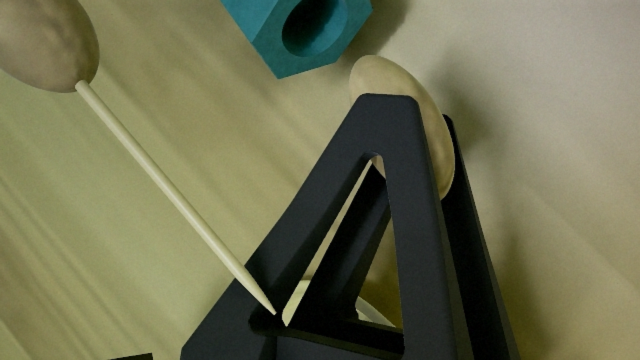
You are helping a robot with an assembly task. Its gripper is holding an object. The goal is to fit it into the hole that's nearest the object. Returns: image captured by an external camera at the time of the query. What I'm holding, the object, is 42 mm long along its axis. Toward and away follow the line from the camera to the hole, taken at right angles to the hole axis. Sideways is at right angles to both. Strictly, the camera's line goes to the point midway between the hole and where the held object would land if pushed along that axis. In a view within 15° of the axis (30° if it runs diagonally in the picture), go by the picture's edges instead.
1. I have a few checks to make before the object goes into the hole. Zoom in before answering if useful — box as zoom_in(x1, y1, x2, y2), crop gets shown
zoom_in(260, 0, 420, 160)
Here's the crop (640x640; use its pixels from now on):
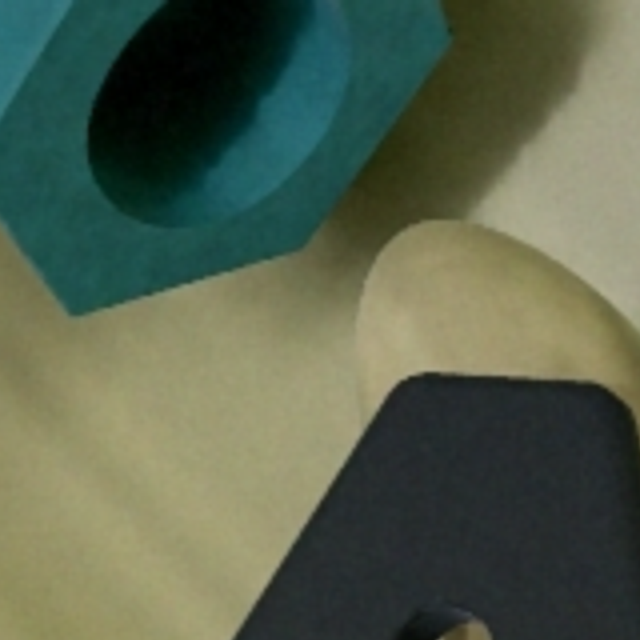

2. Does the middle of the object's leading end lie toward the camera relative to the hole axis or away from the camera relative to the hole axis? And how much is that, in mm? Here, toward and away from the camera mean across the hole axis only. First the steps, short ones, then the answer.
Leading end at (407, 232), hole at (220, 103)
Gap along the axis ≈ 22.9 mm
Pushed straight in, it lands at (235, 24)
Its miss has a component of 49.8 px toward the camera
Scale that way ≈ 9.26 px/mm
Offset = 49.8 / 9.26 = 5.4 mm
=> toward, 5.4 mm

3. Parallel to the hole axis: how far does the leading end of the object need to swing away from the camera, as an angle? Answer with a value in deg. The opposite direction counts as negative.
16

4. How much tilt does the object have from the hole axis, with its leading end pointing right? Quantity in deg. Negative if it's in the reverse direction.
10

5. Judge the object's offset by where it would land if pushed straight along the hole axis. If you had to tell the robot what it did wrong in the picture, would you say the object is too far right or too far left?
I'd say it's too far right.
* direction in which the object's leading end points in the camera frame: [-0.44, -0.88, 0.20]
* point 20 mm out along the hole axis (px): (364, 282)
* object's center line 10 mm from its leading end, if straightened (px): (490, 332)
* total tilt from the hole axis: 19°
